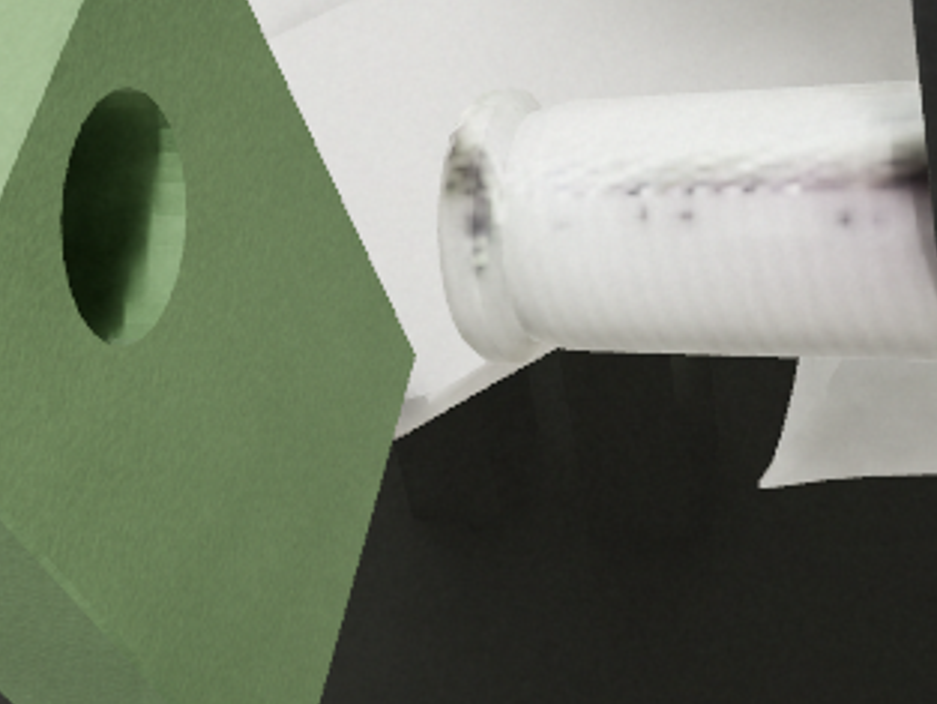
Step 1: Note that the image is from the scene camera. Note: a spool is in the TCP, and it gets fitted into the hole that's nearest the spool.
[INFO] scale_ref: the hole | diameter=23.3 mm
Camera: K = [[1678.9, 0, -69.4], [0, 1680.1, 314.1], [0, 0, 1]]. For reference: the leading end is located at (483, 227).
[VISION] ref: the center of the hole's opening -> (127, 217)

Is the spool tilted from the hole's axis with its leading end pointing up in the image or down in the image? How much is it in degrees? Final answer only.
Down, 3 degrees
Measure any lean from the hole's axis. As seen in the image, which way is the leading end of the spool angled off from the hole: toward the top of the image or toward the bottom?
bottom
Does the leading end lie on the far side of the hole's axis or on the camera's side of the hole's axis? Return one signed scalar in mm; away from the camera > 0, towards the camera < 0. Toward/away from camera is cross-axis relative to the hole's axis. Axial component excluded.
-0.5
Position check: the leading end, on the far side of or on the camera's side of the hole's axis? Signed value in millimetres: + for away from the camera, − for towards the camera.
-0.5
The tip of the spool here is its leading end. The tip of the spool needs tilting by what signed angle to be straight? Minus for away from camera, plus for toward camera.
+2°
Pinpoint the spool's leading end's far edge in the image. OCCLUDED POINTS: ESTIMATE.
(528, 228)
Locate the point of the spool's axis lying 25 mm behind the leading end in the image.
(836, 219)
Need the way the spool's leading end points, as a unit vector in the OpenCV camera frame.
[-0.79, -0.01, 0.61]
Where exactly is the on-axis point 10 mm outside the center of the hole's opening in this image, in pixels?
(228, 220)
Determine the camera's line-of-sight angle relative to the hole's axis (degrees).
61 degrees
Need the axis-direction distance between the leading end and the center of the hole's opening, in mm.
32.4 mm
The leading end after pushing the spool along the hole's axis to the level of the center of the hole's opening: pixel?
(124, 218)
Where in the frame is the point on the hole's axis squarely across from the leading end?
(485, 226)
